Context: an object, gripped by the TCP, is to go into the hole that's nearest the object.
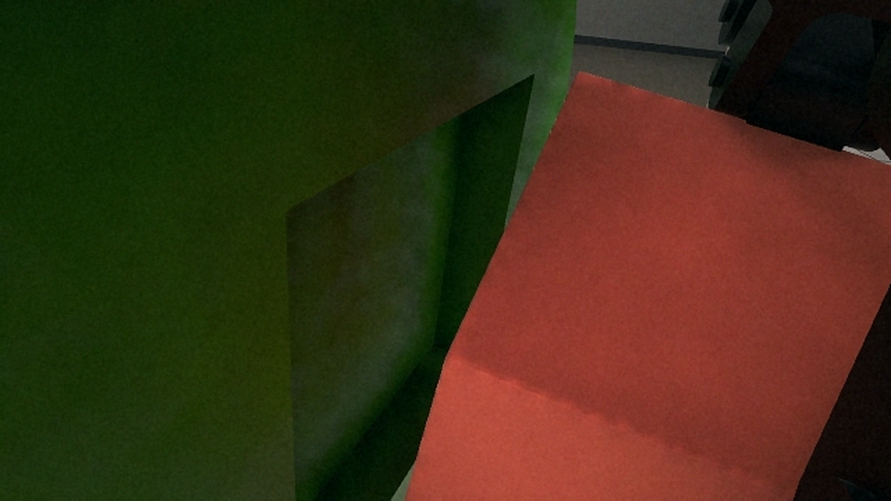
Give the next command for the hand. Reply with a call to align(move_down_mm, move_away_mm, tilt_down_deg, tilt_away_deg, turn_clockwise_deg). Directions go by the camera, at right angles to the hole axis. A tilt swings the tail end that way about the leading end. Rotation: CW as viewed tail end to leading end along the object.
align(-1.5, 7.0, 0, -9, 5)

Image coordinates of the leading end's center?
(473, 352)

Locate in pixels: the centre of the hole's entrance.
(430, 326)

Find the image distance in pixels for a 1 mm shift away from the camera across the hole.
1.7

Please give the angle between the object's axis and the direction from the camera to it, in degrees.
88 deg

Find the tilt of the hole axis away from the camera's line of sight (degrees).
73 deg

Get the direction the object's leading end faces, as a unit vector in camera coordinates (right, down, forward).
[-0.93, -0.34, 0.15]

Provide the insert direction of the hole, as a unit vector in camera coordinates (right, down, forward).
[-0.90, -0.31, 0.31]

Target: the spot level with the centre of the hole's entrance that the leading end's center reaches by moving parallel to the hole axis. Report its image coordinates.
(415, 329)

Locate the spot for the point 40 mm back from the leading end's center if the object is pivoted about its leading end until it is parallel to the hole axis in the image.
(752, 463)

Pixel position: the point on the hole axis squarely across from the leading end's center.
(484, 347)
